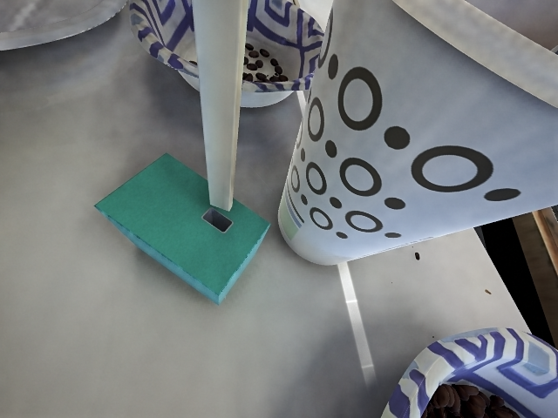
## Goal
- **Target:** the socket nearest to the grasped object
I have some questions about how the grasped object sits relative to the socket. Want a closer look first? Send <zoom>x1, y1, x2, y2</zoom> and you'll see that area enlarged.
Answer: <zoom>160, 150, 270, 260</zoom>
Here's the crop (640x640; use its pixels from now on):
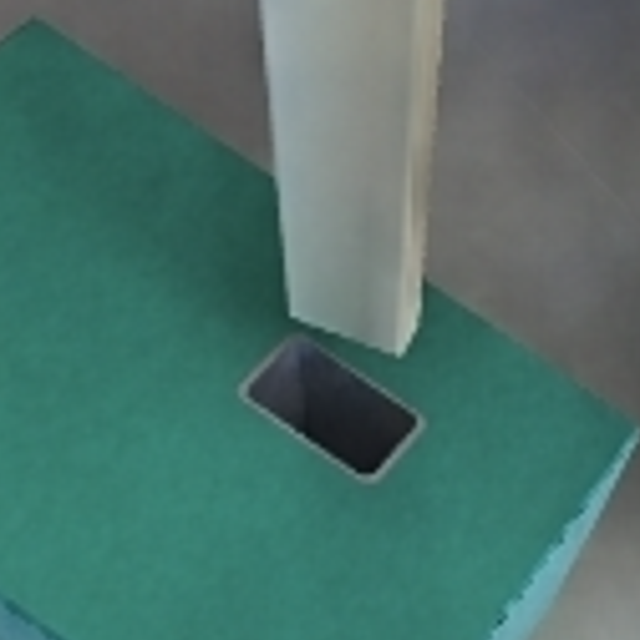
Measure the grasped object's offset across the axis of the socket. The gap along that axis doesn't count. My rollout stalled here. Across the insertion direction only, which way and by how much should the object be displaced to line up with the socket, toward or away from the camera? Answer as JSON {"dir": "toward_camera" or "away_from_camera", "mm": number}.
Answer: {"dir": "toward_camera", "mm": 2.8}
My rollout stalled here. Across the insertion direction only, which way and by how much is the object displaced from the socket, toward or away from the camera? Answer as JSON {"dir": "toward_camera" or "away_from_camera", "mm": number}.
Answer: {"dir": "away_from_camera", "mm": 2.8}
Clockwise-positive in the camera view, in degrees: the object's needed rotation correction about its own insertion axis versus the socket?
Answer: 15°
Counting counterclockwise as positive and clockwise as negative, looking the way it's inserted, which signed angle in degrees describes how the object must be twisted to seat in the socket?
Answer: -15°
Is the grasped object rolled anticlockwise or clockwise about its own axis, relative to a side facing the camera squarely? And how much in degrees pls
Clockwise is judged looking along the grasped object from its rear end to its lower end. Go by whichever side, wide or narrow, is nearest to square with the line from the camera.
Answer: clockwise, 23°
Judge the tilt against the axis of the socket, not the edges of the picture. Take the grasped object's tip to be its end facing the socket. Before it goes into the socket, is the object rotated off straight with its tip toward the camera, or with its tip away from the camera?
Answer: It's rotated with its tip toward the camera.
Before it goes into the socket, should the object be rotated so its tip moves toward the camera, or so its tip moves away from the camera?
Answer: It should be rotated so its tip moves away from the camera.
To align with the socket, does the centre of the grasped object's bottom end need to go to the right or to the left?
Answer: left
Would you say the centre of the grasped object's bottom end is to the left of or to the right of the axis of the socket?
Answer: right
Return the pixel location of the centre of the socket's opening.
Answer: x=332, y=406
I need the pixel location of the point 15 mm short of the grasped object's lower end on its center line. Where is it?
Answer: x=355, y=171
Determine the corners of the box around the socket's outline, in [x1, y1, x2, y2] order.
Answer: [242, 335, 421, 481]
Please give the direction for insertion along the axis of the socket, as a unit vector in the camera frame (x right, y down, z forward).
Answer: [-0.24, 0.45, 0.86]
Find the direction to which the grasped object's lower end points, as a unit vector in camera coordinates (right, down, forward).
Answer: [-0.23, 0.48, 0.85]
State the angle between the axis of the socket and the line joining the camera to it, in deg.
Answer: 24°
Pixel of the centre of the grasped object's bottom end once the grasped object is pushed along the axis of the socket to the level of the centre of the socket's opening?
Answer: x=352, y=367
